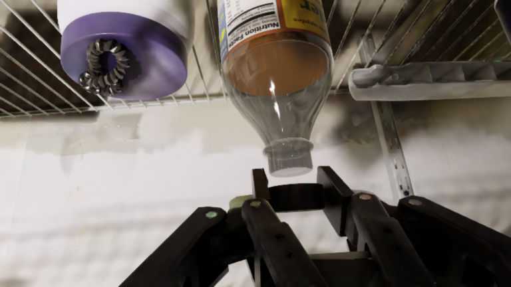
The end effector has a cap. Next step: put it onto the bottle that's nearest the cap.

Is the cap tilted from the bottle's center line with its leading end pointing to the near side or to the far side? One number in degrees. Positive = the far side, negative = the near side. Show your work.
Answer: If it were straight, the cap would be seen about 79° from end-on
It's seen about 84° from end-on
Its tail end leans 84 - 79 = 5° to the far side, so its leading end points to the near side
So: -5
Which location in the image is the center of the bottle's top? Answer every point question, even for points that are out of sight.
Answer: (291, 173)
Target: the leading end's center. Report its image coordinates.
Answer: (294, 186)
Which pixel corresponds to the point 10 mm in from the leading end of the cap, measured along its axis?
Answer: (296, 205)
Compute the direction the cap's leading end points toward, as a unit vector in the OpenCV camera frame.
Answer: [-0.06, -0.96, 0.26]
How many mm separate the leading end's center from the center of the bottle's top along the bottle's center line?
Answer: 8.6 mm
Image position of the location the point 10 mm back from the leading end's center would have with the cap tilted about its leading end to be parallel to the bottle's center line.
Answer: (296, 205)
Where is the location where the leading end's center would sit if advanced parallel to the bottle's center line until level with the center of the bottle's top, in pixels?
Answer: (292, 171)
